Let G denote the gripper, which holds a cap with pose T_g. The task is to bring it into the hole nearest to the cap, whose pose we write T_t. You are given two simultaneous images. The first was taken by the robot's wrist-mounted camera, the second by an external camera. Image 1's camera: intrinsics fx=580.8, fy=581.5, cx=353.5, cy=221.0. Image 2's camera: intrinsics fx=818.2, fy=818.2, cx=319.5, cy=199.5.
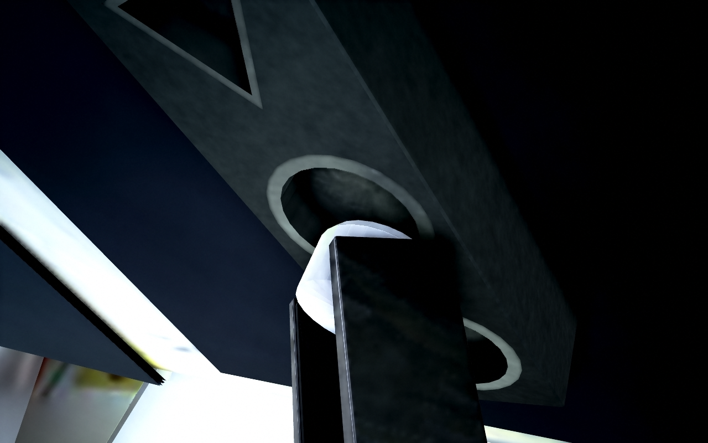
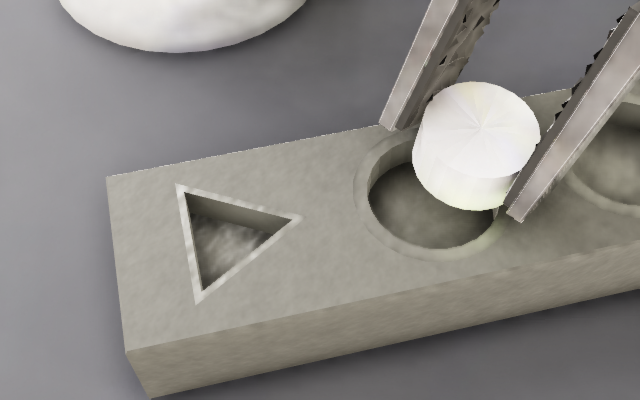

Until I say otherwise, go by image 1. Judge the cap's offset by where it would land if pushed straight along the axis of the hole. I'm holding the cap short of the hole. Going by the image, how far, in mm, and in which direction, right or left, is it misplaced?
10 mm, right
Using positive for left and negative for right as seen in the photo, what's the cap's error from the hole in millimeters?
-10 mm
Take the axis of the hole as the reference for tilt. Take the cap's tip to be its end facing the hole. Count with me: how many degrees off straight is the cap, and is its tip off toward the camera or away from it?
4 degrees, toward the camera.
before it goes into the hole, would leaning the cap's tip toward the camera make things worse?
yes
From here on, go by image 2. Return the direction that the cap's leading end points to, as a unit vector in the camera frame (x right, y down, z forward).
[-0.05, 0.51, 0.86]
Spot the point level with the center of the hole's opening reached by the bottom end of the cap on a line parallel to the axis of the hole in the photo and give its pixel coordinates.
(466, 170)
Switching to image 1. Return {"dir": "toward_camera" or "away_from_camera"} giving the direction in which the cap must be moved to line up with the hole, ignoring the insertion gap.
{"dir": "toward_camera"}
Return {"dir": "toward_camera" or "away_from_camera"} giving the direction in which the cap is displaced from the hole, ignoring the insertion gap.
{"dir": "away_from_camera"}
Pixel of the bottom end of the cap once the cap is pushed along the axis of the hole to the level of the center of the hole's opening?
(384, 250)
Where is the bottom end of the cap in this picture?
(381, 256)
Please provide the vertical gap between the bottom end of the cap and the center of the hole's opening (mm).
2
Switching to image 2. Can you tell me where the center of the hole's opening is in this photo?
(433, 191)
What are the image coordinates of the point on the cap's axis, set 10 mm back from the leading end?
(475, 143)
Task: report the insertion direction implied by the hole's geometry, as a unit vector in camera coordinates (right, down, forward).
[0.01, 0.54, 0.84]
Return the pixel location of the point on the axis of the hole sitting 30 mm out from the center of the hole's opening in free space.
(448, 116)
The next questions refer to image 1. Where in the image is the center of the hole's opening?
(348, 222)
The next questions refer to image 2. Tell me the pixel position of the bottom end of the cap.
(467, 165)
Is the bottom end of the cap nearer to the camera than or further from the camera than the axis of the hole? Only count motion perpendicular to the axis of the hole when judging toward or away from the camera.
Further
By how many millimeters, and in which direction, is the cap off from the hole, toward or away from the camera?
8 mm away from the camera
